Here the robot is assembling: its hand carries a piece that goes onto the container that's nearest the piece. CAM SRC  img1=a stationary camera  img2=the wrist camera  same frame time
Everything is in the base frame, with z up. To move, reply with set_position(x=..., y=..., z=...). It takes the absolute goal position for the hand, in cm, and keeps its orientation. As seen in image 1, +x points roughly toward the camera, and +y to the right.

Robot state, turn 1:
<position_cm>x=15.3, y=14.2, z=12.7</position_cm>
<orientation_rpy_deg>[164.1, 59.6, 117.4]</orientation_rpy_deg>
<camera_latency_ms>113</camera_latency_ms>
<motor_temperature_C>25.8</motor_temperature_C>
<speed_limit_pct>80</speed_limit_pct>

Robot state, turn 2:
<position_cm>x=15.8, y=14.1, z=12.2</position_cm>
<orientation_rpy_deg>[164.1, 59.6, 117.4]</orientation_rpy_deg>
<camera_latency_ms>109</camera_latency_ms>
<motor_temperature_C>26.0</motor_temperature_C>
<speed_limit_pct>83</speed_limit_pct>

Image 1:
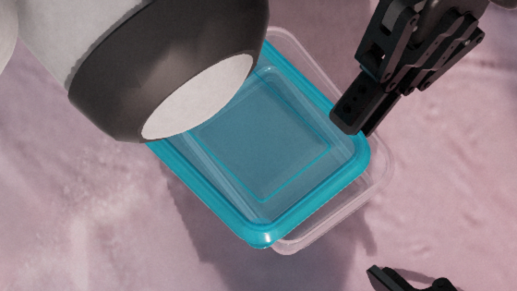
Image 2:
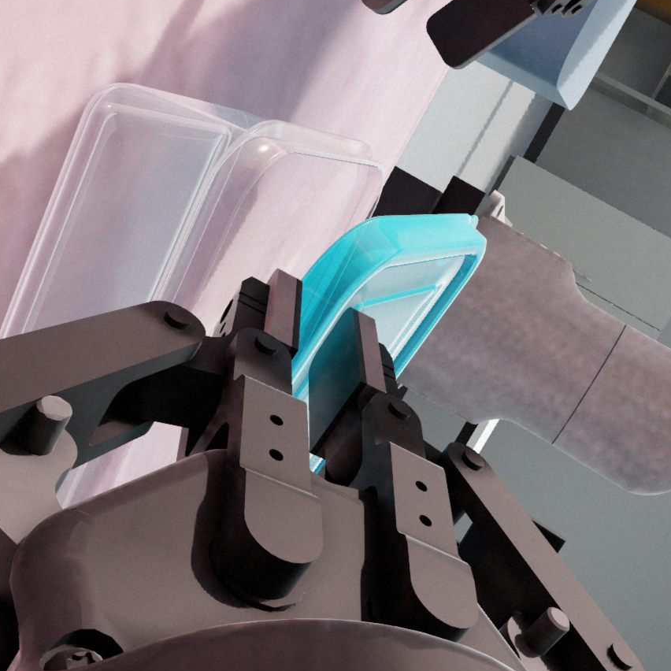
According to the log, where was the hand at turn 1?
x=15.3, y=14.2, z=12.7

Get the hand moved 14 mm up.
set_position(x=15.8, y=14.1, z=13.6)

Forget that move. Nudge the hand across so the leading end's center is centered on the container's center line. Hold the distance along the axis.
set_position(x=15.4, y=16.4, z=12.2)
